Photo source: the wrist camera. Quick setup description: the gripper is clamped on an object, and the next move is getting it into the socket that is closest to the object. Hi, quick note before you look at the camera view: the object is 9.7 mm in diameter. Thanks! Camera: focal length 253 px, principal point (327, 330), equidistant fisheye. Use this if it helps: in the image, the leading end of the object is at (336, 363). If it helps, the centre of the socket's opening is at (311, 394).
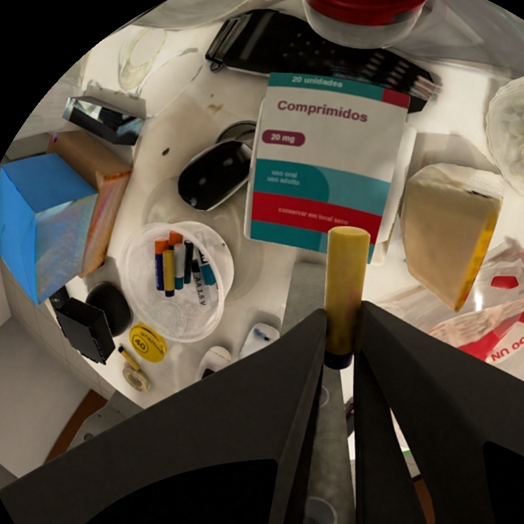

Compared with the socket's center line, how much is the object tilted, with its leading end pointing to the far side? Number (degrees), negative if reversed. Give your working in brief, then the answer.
Leading end at (336, 363)
30 mm back along its center line: (345, 276)
If it were straight, that would be at (356, 276)
The difference has a component of 1.5 px to the near side
At about 1.48 px/mm, that's 1.5 / 1.48 = 1.0 mm
Its back end leans asin(1.0 / 30) = 2° that way, so its leading end points to the far side
Answer: +2

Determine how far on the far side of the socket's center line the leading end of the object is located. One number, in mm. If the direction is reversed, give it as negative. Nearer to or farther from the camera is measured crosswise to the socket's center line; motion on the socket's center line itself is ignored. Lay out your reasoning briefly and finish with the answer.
Leading end at (336, 363), socket at (311, 394)
Gap along the axis ≈ 18.2 mm
Pushed straight in, it lands at (327, 398)
Its miss has a component of 0.8 px to the near side
Scale that way ≈ 2.06 px/mm
Offset = 0.8 / 2.06 = 0.4 mm
Answer: -0.4

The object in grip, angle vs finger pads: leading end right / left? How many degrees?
0°

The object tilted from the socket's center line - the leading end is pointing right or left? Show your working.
Leading end at (336, 363)
30 mm back along its center line: (345, 276)
If it were straight, that would be at (356, 276)
The difference has a component of 11.1 px left
At about 3.95 px/mm, that's 11.1 / 3.95 = 2.8 mm
Its back end leans asin(2.8 / 30) = 5° that way, so its leading end points right
Answer: Right

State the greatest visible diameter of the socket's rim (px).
32 px

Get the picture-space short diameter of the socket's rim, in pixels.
24 px

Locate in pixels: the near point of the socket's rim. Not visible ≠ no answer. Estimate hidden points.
(308, 406)

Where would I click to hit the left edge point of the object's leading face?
(322, 361)

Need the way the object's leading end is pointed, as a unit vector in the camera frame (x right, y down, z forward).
[-0.05, 0.80, 0.60]
